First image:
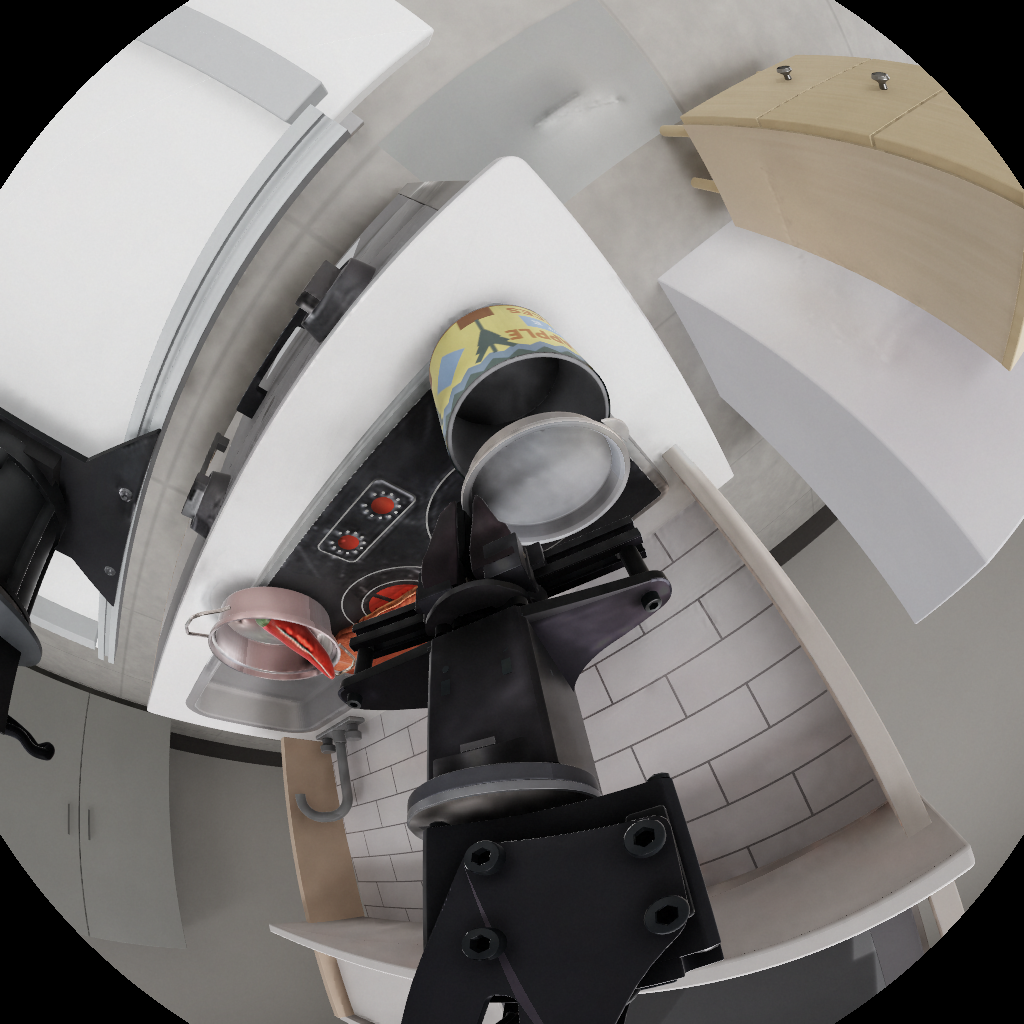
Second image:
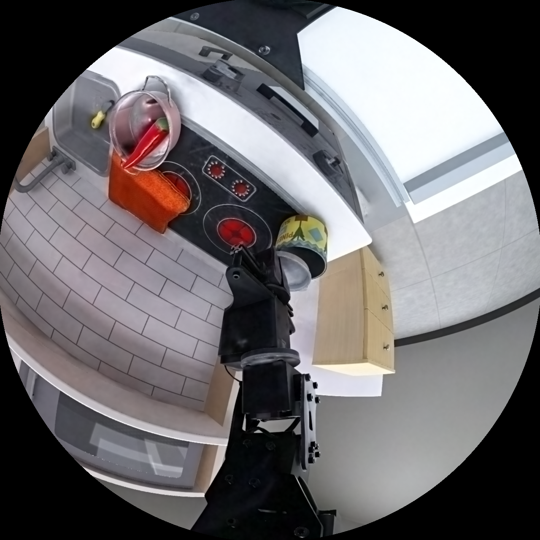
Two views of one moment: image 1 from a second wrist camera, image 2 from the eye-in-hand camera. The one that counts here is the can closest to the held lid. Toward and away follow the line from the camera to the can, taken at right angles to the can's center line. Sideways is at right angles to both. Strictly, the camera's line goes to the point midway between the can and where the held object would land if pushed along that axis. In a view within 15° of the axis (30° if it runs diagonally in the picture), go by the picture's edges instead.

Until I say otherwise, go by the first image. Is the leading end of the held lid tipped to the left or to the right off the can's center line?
Right
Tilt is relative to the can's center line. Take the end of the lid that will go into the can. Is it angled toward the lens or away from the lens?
Toward the lens
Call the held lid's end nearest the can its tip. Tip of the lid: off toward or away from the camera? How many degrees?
Toward, 1.9°
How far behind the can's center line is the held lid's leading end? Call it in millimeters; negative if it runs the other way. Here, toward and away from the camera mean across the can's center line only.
+16.0
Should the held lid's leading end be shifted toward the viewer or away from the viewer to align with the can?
Toward
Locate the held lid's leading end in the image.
(542, 473)
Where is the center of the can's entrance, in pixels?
(532, 430)
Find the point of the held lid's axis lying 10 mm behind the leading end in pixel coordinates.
(549, 492)
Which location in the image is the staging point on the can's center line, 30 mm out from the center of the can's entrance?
(561, 485)
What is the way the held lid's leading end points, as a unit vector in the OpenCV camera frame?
[-0.23, -0.74, 0.63]
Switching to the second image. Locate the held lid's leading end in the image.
(284, 268)
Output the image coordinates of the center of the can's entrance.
(299, 264)
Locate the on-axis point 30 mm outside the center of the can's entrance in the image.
(295, 287)
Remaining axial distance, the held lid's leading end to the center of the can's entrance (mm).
5.9 mm
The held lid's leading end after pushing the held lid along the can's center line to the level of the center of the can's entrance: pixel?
(285, 264)
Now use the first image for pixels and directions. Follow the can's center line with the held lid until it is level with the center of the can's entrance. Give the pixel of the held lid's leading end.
(537, 463)
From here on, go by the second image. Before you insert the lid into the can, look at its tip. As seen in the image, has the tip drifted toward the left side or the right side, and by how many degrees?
The right side, 3.4 degrees
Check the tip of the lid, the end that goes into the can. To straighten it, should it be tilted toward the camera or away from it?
Toward the camera
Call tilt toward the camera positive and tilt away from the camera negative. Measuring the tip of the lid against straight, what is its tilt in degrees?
-1.8°
